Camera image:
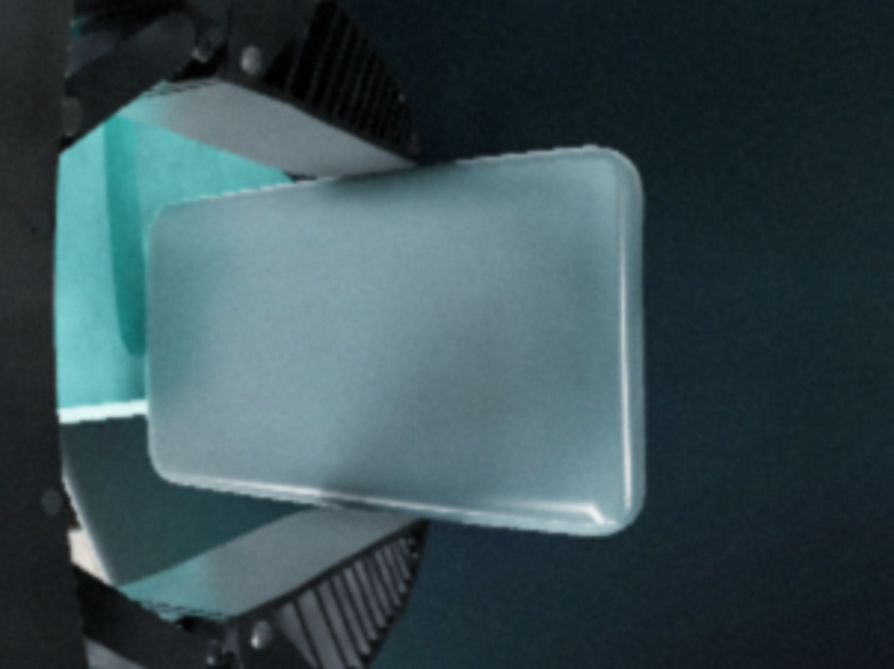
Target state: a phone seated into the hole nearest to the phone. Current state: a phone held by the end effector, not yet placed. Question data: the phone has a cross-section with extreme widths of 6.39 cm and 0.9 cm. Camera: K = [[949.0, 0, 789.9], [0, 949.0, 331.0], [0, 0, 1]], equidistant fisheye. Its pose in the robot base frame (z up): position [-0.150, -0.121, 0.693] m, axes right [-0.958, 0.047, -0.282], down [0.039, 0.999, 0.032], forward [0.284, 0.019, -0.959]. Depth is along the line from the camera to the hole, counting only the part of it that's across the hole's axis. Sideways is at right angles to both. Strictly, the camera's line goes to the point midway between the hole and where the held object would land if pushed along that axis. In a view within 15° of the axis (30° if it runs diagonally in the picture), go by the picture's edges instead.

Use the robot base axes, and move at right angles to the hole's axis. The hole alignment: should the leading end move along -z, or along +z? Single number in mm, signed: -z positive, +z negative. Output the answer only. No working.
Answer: 0.9
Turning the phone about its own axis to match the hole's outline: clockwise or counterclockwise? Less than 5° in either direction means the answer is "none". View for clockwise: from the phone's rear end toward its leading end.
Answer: none
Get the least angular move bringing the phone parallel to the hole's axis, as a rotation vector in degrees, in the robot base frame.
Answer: [0, 0, 12]
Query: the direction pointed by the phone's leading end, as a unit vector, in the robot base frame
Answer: [1.00, -0.03, 0.00]
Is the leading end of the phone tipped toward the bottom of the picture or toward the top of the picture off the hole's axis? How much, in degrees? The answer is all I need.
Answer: 10.9° up
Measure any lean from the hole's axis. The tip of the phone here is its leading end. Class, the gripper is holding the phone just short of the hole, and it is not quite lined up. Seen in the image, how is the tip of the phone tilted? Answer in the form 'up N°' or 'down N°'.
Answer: up 10.9°
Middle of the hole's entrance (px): [124, 225]
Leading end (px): [152, 342]
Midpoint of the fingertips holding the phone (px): [386, 341]
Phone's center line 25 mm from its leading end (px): [215, 342]
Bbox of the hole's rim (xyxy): [103, 101, 151, 356]
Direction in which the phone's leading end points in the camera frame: [-0.96, 0.01, 0.28]
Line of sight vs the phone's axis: 35.1°
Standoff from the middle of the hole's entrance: 7.7 mm
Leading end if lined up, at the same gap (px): [141, 216]
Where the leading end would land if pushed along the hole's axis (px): [136, 349]
